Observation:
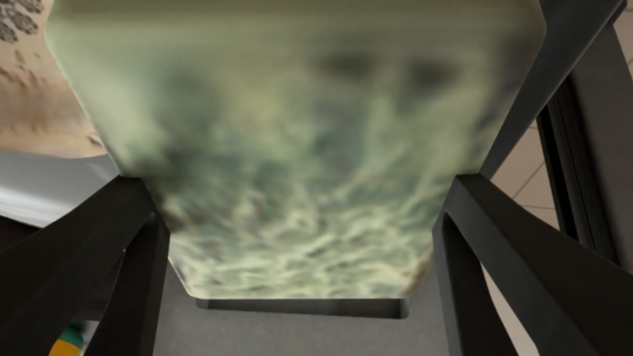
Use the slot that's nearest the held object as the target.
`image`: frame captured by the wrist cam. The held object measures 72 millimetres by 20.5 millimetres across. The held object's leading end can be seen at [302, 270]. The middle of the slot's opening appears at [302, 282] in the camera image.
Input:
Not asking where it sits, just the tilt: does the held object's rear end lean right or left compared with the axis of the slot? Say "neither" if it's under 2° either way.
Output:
neither
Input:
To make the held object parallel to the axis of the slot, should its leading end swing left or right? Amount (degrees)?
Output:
0.6° right
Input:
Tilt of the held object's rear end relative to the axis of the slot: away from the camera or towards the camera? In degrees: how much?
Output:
0.8° towards
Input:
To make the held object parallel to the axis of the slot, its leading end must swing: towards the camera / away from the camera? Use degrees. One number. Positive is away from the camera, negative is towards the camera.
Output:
-0.8
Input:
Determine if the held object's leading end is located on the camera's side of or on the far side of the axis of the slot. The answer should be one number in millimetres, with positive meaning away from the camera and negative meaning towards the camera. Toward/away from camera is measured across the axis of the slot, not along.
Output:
-3.7
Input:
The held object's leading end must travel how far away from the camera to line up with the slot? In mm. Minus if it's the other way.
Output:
3.7
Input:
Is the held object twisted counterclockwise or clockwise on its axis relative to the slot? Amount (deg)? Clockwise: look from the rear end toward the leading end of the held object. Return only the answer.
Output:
3.5° counterclockwise
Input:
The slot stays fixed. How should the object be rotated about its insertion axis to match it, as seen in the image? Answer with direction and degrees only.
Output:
clockwise 3.5 degrees
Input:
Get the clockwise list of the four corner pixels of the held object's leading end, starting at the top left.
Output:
[202, 243], [404, 242], [410, 300], [196, 300]
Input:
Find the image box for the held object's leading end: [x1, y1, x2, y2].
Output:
[196, 242, 410, 300]
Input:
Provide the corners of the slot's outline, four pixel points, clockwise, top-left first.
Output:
[204, 247], [406, 257], [409, 319], [194, 308]
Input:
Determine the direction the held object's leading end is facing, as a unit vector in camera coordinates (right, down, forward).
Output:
[0.01, 0.50, 0.87]
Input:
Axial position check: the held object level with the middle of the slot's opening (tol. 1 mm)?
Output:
No
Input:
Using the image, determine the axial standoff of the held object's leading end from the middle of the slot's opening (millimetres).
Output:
18.6
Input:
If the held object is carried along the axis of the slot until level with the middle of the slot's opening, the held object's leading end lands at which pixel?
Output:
[304, 291]
